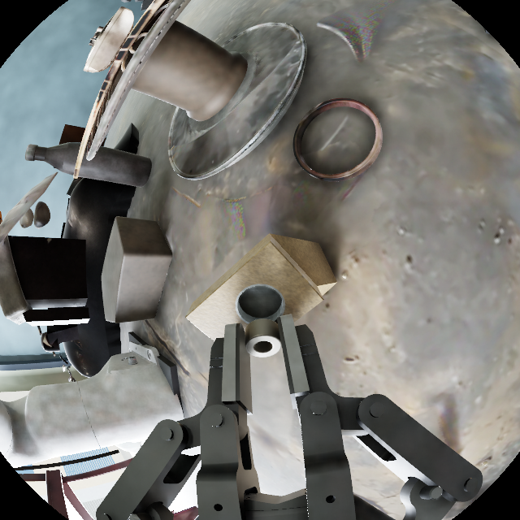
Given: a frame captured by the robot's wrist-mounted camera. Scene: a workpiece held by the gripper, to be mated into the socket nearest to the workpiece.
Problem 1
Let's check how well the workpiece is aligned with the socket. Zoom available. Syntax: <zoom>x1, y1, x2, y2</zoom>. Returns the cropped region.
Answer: <zoom>210, 250, 330, 370</zoom>
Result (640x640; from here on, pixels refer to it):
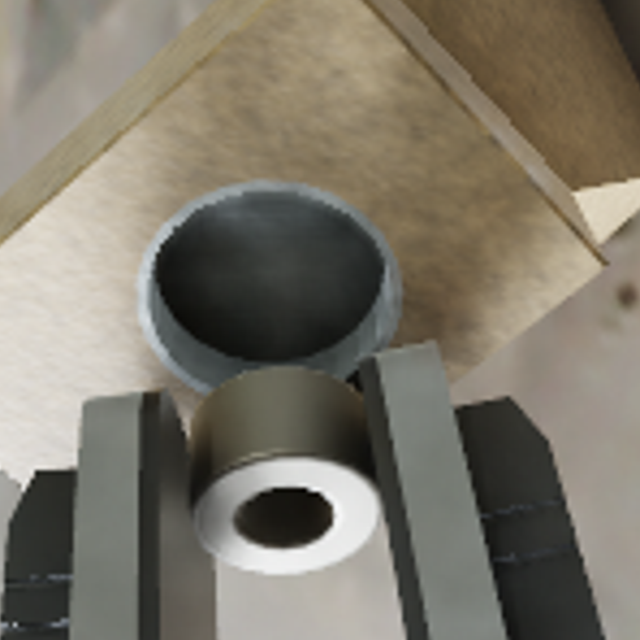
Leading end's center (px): [280, 428]
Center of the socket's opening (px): [269, 301]
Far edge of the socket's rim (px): [270, 401]
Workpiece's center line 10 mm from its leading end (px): [287, 513]
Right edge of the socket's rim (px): [392, 299]
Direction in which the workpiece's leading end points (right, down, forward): [-0.05, -0.49, 0.87]
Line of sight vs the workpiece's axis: 47°
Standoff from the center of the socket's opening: 2.9 mm
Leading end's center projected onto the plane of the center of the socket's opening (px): [280, 410]
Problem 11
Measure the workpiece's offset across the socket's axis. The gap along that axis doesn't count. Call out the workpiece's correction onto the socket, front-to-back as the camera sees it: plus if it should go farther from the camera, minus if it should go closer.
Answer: -12.0 mm
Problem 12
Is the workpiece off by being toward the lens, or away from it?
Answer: Away from the lens, 12.0 mm.
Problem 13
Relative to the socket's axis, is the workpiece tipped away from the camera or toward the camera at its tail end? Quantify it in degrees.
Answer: Away, 10°
